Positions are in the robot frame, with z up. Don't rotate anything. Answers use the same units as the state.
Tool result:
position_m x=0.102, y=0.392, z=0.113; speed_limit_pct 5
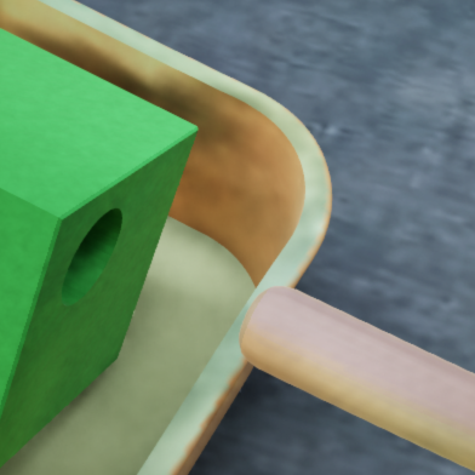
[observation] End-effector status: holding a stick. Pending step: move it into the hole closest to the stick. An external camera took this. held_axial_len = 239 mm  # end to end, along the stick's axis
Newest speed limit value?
5%
